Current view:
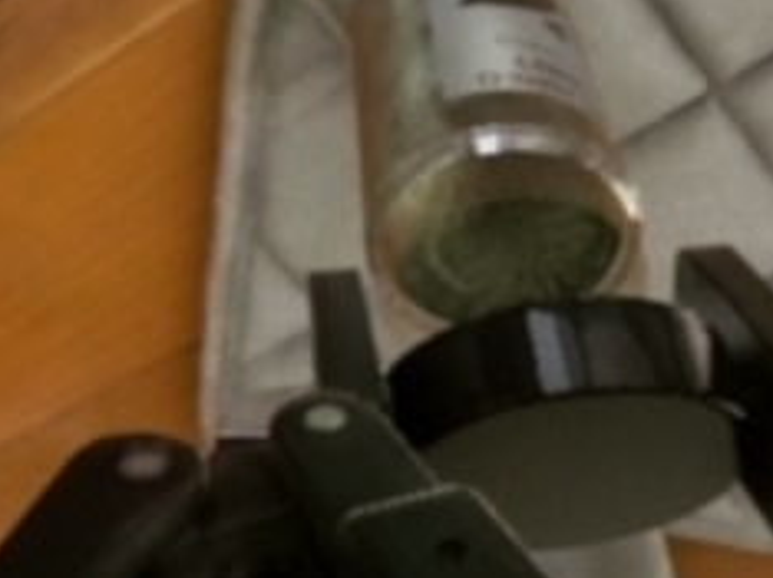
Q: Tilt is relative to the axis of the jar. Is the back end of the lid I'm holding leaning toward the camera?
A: No.

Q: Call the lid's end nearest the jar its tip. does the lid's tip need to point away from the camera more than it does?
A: yes

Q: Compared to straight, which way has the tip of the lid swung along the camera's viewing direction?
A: Toward the camera

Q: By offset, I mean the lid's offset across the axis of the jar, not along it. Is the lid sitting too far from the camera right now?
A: No

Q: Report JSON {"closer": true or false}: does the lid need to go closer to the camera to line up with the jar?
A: {"closer": false}

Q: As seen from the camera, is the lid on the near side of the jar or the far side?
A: near

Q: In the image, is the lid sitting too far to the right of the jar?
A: Yes
